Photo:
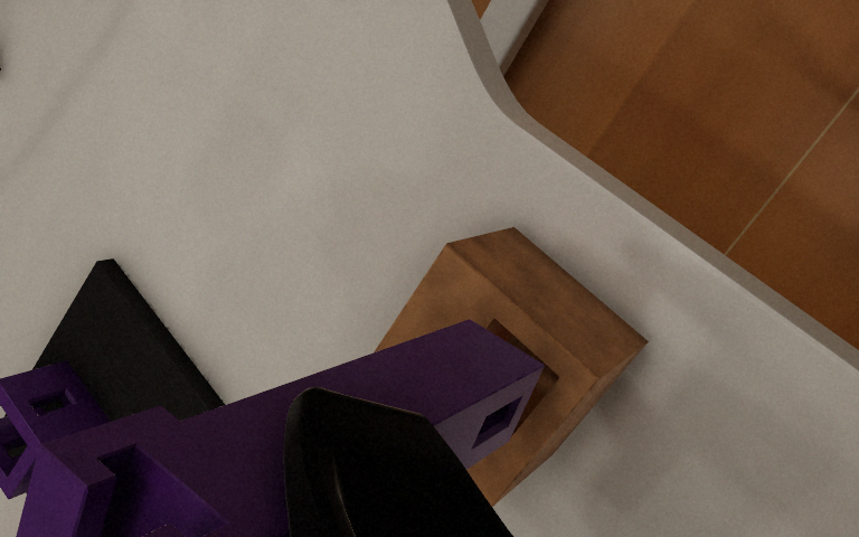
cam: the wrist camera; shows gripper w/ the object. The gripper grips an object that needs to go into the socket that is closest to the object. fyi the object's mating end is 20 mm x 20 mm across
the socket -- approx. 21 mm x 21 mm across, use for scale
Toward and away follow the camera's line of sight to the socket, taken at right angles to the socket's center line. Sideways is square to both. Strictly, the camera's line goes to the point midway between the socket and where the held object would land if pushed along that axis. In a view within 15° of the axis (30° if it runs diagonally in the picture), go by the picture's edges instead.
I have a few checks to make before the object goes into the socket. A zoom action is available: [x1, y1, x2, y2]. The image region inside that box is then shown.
[330, 170, 610, 450]
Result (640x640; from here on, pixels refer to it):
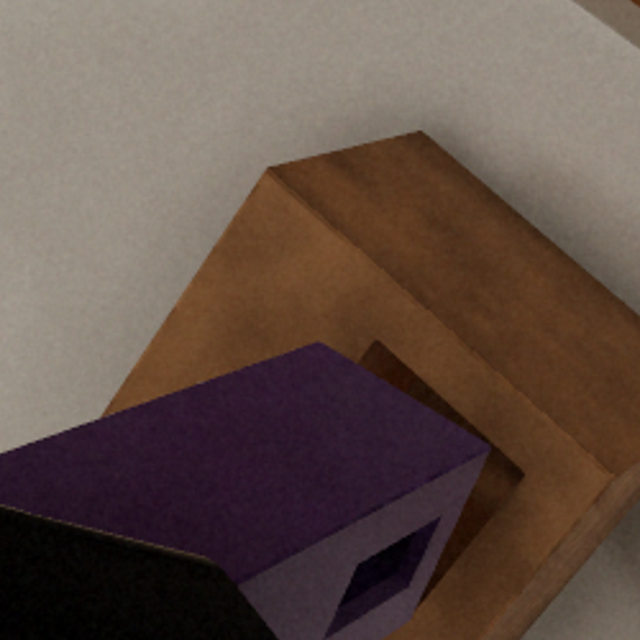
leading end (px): (372, 476)
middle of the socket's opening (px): (395, 476)
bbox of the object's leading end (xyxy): [257, 341, 495, 611]
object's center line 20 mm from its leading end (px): (270, 526)
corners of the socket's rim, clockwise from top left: (376, 337), (526, 473), (414, 612), (273, 478)
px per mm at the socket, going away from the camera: 8.2
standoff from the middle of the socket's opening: 16.8 mm
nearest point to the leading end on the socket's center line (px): (322, 518)
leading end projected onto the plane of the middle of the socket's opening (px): (442, 435)
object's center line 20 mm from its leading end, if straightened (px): (272, 533)

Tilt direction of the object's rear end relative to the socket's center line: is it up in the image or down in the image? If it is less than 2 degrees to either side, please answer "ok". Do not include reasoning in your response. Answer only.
ok

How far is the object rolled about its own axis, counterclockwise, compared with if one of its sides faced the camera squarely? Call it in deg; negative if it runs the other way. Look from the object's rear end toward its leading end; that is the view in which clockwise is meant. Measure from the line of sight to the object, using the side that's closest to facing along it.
34.8

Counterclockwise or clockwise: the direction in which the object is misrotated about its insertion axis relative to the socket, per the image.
counterclockwise

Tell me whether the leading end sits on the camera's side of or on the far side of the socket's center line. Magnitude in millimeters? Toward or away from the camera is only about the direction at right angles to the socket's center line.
7.3 mm to the camera's side

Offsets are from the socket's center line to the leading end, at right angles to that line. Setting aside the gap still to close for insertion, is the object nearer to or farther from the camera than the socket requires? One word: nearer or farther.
nearer
